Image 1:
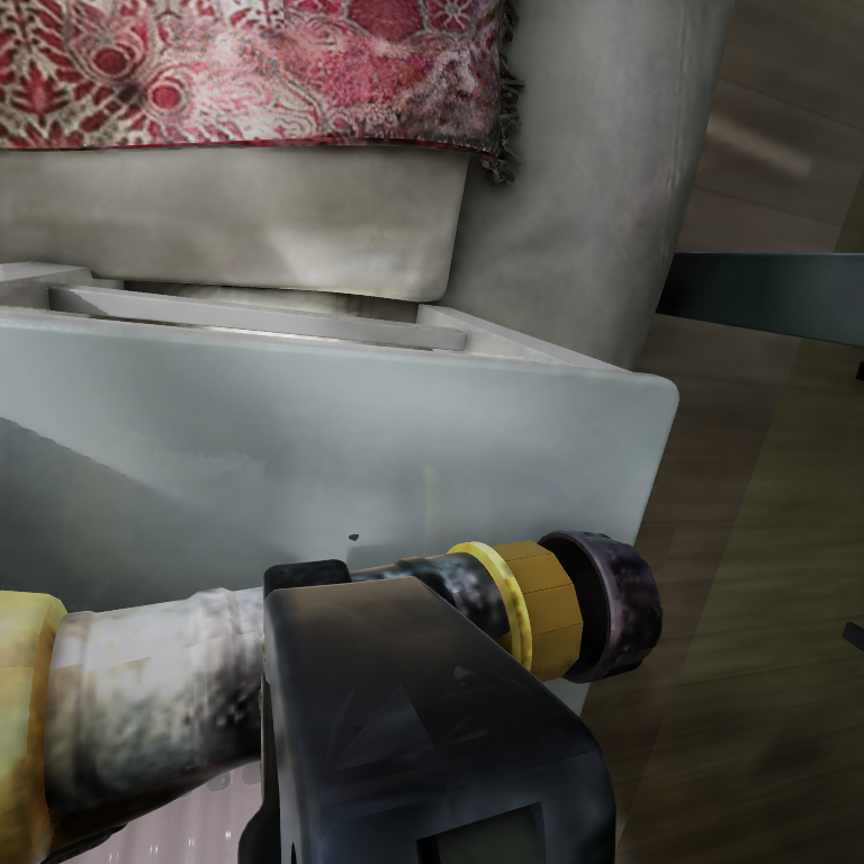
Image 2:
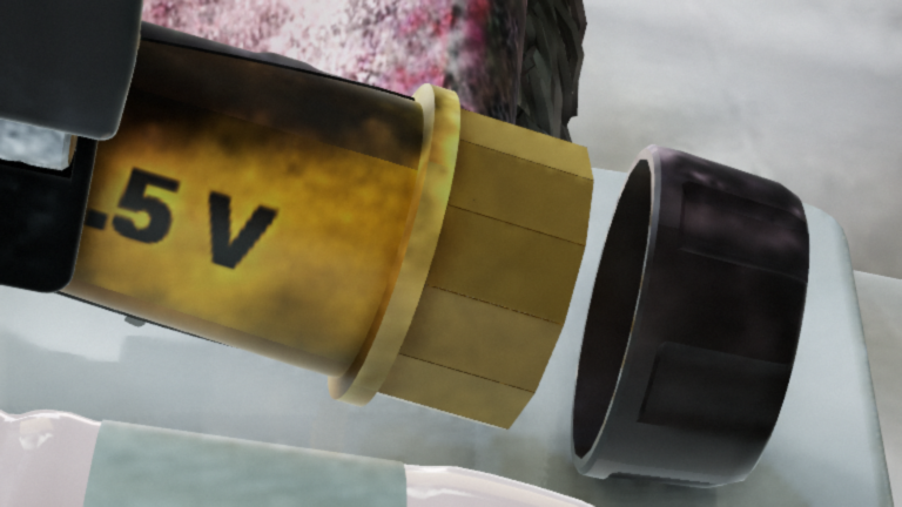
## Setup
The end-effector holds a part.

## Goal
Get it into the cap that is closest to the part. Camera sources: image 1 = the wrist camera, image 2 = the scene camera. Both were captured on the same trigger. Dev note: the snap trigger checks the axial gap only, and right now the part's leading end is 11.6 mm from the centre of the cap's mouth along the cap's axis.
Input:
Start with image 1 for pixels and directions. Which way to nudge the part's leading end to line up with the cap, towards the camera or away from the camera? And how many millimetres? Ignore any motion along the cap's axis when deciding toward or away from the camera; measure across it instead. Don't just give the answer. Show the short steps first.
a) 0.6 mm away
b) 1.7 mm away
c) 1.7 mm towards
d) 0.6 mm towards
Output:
Image 1: leading end at [535, 606], cap at [561, 604]
Image 2: leading end at [538, 288], cap at [611, 308]
Let g be the gap along the axis, d the offset away from image 1's camera, and s the offset downward in image 1
s ≈ 0.2 mm
In image 1 it looks 9.1 mm out along the axis: 0.81 g + 0.59 d = 9.1
In image 2 it looks -0.6 mm across the axis (down is positive): 1.0 d - 0.07 s = -0.6
Solving: g = 11.7 mm, d = -0.6 mm
Answer: a
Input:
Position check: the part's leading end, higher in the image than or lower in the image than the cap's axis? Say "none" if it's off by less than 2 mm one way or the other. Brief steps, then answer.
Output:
Leading end at [535, 606], cap at [561, 604]
Gap along the axis ≈ 11.6 mm
Pushed straight in, it lands at [562, 604]
Its miss has a component of 0.6 px down in the image
Scale that way ≈ 2.96 px/mm
Offset = 0.6 / 2.96 = 0.2 mm
Answer: none
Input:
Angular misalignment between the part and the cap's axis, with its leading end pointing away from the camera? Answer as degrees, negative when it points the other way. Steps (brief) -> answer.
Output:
If it were straight, the part would be seen about 57° from end-on
It's seen about 53° from end-on
Its tail end leans 57 - 53 = 4° towards the camera, so its leading end points away from the camera
Answer: 4
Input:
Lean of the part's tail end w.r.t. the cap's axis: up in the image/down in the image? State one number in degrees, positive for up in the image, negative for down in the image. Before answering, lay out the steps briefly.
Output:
Leading end at [535, 606]
50 mm back along its center line: [405, 636]
If it were straight, that would be at [400, 617]
The difference has a component of 19.2 px down in the image
At about 3.47 px/mm, that's 19.2 / 3.47 = 5.5 mm
Its tail end leans asin(5.5 / 50) = 6° that way, so its leading end points up in the image
Answer: -6
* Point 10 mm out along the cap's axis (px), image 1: [538, 605]
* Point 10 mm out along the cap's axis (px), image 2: [548, 294]
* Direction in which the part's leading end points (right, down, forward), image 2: [0.94, 0.28, 0.19]
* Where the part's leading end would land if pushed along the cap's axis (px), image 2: [612, 304]
